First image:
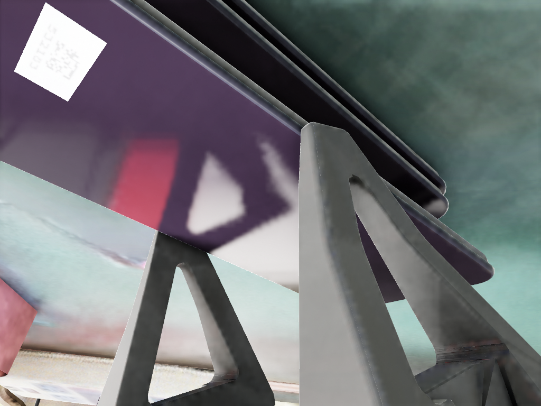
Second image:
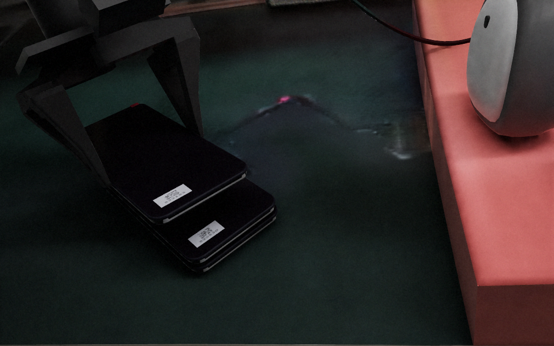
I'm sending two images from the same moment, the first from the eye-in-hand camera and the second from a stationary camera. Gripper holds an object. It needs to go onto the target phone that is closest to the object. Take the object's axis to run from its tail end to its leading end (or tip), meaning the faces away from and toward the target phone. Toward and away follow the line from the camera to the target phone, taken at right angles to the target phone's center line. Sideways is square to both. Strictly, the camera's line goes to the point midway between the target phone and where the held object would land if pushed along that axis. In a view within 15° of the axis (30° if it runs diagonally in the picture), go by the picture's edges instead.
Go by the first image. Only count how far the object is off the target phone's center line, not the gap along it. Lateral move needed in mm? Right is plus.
-13 mm
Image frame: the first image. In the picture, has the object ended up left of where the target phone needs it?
No
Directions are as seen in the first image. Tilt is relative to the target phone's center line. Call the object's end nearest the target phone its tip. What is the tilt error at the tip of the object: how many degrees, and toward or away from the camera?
6° toward the camera
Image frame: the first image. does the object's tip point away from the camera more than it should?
no
